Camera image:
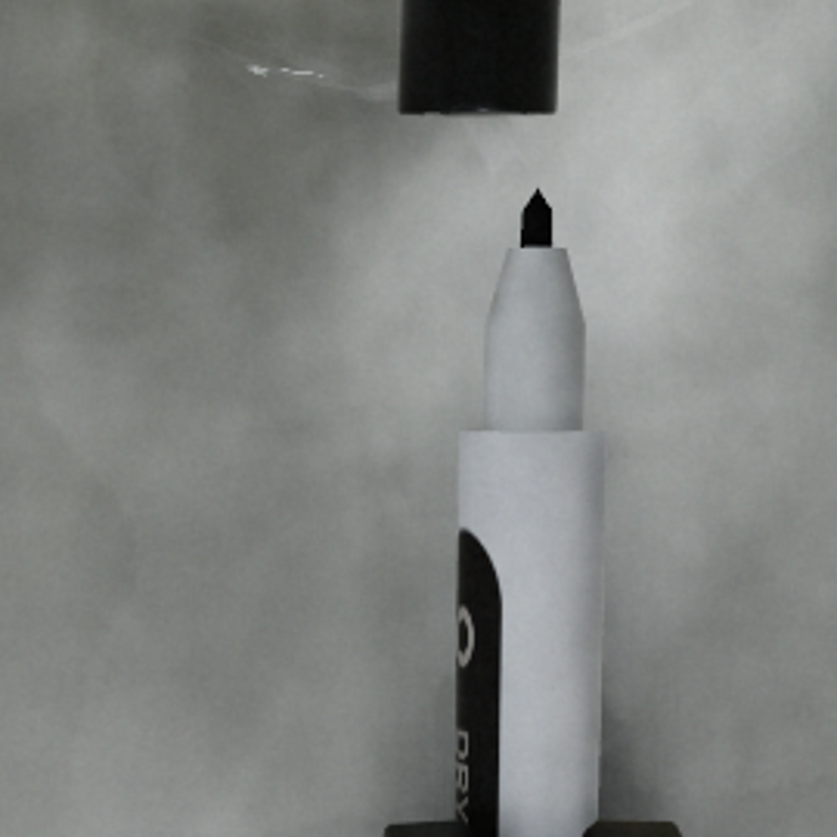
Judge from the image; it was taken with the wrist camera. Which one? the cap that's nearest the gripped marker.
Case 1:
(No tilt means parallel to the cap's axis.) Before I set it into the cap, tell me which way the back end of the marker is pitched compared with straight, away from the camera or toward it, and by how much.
Toward the camera by 5°
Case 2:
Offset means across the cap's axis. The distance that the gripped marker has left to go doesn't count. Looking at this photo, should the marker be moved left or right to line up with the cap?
It should be moved left.
